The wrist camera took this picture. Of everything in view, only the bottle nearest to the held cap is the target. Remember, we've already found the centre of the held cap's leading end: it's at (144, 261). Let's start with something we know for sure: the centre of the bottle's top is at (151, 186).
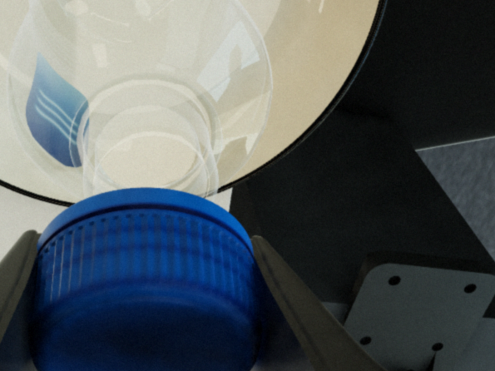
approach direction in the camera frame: [-0.09, -0.57, 0.82]
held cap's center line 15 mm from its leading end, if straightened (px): (151, 334)
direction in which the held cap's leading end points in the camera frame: [-0.03, -0.73, 0.68]

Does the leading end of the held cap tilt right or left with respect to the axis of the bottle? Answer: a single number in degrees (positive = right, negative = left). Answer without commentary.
4

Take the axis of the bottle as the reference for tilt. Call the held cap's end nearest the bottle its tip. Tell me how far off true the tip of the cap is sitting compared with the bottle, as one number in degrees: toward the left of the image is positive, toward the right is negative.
-4°

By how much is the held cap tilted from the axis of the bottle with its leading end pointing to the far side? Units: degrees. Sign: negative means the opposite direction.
-12

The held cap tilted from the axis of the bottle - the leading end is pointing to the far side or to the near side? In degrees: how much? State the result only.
near side, 12°
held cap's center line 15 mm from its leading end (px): (145, 350)

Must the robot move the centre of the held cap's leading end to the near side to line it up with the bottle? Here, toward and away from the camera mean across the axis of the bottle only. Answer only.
no

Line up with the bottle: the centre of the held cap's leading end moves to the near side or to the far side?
far side
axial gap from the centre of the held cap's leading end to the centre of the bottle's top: 34.9 mm
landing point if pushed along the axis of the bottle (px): (134, 143)
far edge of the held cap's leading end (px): (153, 322)

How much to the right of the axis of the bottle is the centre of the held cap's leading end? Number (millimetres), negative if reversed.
-2.4
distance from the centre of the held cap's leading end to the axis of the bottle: 10.2 mm
